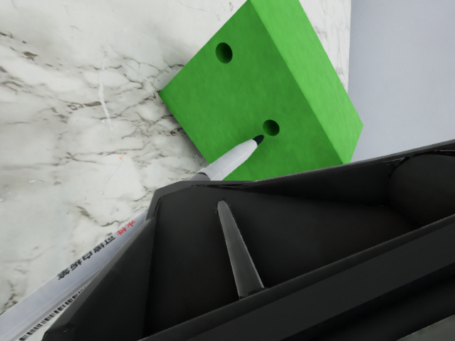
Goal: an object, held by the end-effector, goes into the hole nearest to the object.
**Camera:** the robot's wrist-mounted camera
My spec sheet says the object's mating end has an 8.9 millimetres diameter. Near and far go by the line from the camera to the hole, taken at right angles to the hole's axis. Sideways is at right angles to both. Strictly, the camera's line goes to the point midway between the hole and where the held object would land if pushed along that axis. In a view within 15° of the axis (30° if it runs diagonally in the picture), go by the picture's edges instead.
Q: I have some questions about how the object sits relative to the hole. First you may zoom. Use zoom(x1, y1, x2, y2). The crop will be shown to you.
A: zoom(210, 110, 310, 210)
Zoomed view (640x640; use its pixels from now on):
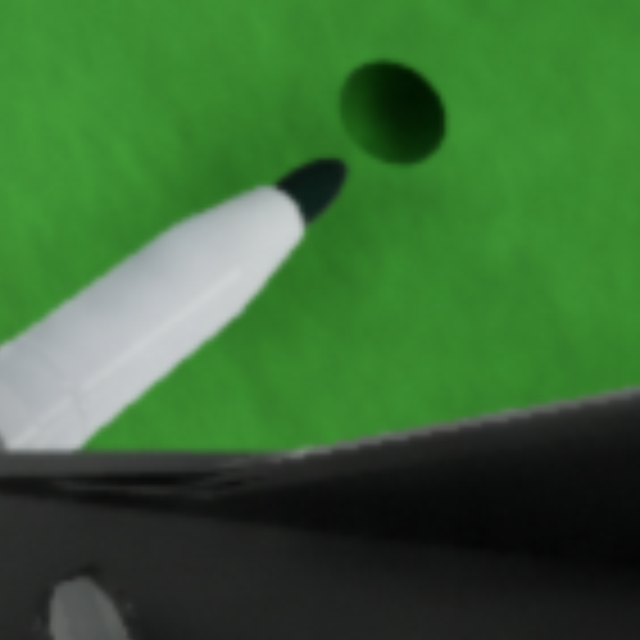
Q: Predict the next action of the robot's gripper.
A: Tilt the object's rear end 9° to the right and 9° toward the viewer, pivoting on its leading end. Shift the object 4.0 mm toward the viewer. Then slide it straight in.
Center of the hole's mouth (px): [391, 114]
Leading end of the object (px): [342, 164]
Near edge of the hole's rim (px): [424, 77]
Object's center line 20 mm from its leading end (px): [187, 284]
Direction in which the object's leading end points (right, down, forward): [0.68, -0.54, 0.50]
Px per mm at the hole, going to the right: 11.9
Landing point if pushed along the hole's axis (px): [363, 140]
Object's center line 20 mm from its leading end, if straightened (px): [231, 291]
